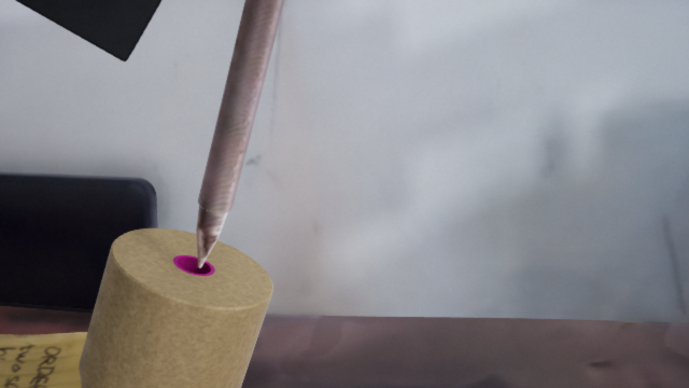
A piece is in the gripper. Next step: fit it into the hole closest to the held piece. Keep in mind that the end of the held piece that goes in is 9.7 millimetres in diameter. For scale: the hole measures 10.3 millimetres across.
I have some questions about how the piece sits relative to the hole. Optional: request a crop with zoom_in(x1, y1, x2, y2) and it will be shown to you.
zoom_in(100, 120, 290, 310)
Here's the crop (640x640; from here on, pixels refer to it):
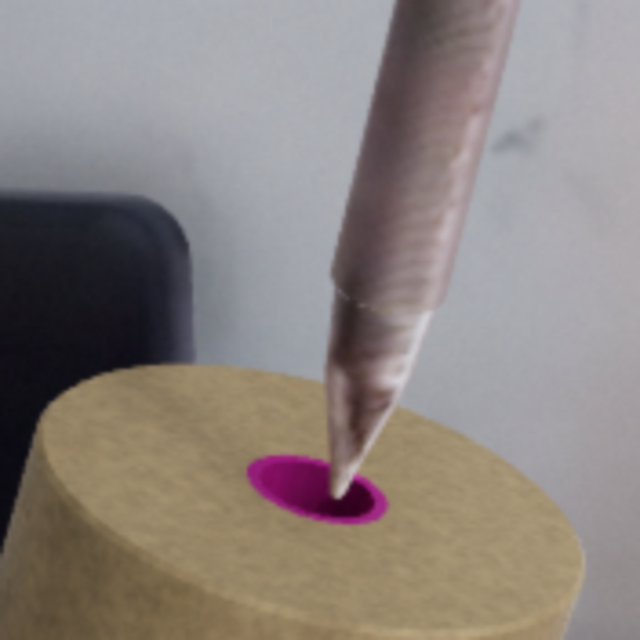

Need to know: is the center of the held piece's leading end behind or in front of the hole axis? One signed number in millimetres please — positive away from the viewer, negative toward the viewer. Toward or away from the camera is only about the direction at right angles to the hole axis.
-7.8

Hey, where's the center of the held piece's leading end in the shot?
[336, 495]

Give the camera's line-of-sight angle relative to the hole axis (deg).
66°

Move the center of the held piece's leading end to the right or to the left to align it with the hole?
left

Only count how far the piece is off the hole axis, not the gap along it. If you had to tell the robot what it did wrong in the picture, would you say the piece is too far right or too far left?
I'd say it's too far right.

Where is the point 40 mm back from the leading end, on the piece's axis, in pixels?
[440, 76]

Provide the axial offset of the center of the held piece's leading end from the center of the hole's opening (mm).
3.4 mm

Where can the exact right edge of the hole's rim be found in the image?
[375, 505]

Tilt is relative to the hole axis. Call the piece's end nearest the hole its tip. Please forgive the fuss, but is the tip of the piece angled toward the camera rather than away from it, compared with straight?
No

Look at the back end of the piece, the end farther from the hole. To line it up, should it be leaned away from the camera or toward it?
Away

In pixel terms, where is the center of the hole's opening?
[317, 489]

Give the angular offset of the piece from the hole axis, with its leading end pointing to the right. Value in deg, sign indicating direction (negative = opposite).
3

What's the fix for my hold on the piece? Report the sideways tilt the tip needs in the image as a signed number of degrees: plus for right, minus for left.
-3°

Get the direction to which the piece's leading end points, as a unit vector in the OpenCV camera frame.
[-0.27, 0.88, 0.40]

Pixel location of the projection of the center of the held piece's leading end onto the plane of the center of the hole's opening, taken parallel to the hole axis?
[325, 530]

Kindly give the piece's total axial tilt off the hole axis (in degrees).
6°
